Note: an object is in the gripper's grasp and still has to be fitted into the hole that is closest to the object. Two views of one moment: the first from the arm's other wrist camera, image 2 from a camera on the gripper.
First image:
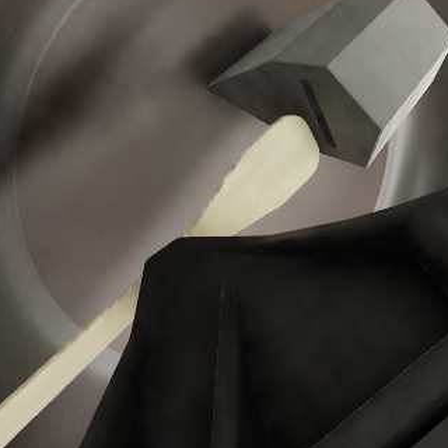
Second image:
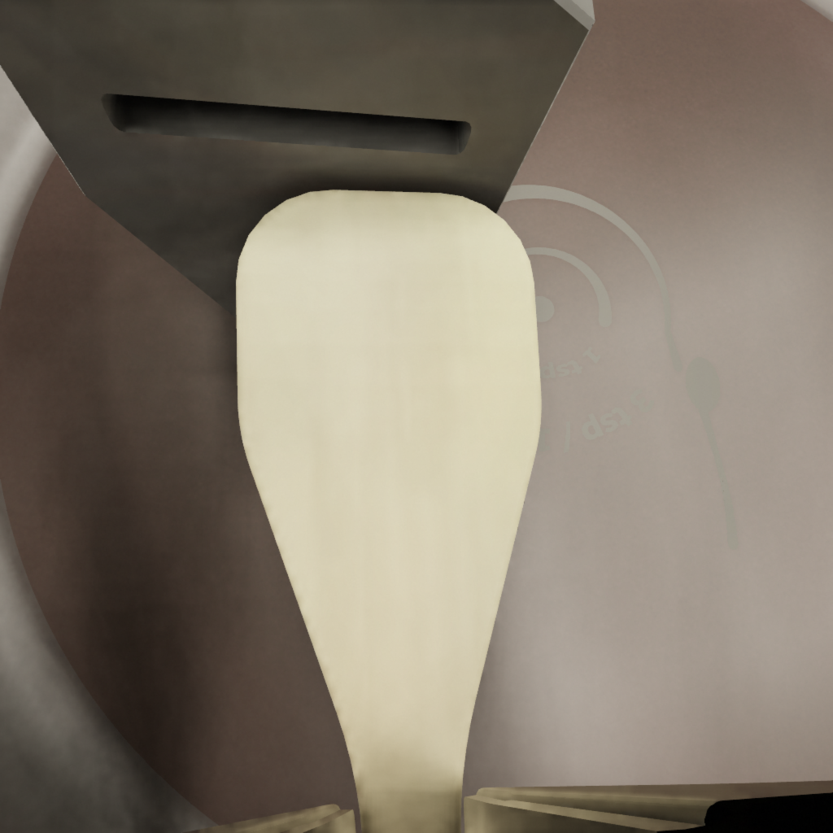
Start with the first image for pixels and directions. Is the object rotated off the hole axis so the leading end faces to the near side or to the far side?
near side
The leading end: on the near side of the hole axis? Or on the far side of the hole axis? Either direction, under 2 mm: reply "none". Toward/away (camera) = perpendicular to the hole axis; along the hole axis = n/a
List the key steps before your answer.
The first image: leading end at [311, 134], hole at [319, 115]
The second image: leading end at [386, 194], hole at [295, 126]
Let g be the gap along the axis, d the offset away from the first image's camera, and s the offset to the right in the first image
s ≈ 2.4 mm
In the first image it looks 6.8 mm out along the axis: 0.86 g + 0.5 d - 0.01 s = 6.8
In the second image it looks 8.6 mm across the axis (right is positive): 0.7 d + 0.71 s = 8.6
Solving: g = 2.2 mm, d = 9.9 mm
Answer: far side
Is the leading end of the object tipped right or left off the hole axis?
right
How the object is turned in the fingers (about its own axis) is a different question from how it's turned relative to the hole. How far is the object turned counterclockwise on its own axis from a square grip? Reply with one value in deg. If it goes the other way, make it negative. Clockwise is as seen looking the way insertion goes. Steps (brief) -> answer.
Across its leading end, its midline runs from [300, 113] to [320, 153]
Square in the fingers, that would run from [299, 112] to [322, 154]
So it's rolled about 6° clockwise
Answer: -6
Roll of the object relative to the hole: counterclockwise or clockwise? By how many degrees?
counterclockwise, 1 degree
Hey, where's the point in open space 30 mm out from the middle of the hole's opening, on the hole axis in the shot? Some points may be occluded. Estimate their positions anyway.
[260, 178]
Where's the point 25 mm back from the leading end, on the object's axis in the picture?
[260, 182]
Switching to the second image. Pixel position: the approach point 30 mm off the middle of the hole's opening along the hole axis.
[292, 474]
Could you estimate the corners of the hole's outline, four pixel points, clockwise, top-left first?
[96, 92], [474, 122], [462, 155], [115, 131]
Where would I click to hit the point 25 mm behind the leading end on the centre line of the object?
[396, 453]
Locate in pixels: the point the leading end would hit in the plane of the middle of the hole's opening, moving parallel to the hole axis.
[385, 174]
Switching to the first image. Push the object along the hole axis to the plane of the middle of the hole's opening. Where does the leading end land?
[314, 130]
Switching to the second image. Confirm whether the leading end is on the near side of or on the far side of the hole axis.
far side
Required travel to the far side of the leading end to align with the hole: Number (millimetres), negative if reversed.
-6.1
